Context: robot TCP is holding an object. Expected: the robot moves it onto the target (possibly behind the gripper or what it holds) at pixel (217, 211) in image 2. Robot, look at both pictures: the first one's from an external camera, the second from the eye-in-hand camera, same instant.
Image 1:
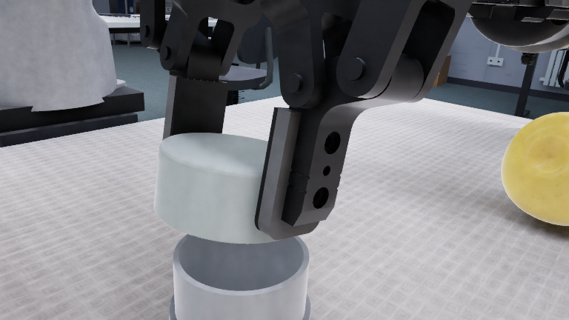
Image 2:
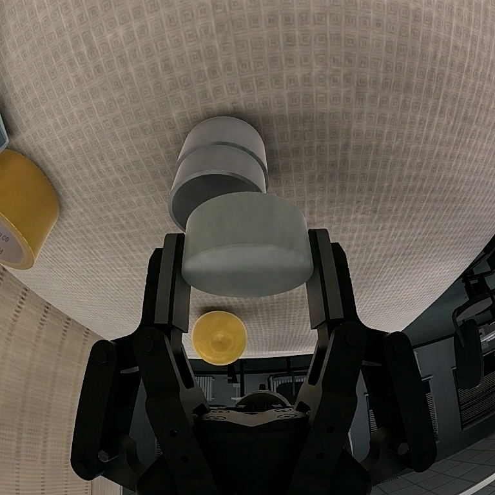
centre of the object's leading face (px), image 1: (229, 210)
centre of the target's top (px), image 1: (242, 251)
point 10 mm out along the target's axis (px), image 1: (242, 224)
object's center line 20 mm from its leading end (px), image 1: (237, 156)
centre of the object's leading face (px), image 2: (246, 231)
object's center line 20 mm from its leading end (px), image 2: (247, 274)
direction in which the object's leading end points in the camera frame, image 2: [-0.02, -0.88, 0.48]
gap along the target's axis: 8.6 mm
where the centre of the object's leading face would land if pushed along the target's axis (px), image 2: (246, 217)
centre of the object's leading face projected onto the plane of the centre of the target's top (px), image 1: (229, 231)
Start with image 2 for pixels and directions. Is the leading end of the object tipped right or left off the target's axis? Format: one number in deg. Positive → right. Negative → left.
-1
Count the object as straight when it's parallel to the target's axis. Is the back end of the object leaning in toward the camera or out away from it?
away
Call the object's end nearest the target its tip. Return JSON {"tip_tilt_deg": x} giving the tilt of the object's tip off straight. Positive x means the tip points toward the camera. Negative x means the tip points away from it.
{"tip_tilt_deg": 9}
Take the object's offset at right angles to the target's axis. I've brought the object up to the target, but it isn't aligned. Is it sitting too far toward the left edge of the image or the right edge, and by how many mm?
The right edge, 13.2 mm
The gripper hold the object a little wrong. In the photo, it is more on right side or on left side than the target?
Right side
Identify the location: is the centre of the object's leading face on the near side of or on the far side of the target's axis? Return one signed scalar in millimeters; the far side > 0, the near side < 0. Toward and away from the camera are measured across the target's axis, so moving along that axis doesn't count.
2.6
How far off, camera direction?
2.6 mm too far from the camera.
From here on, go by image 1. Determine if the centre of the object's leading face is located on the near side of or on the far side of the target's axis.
far side
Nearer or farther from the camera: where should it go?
nearer
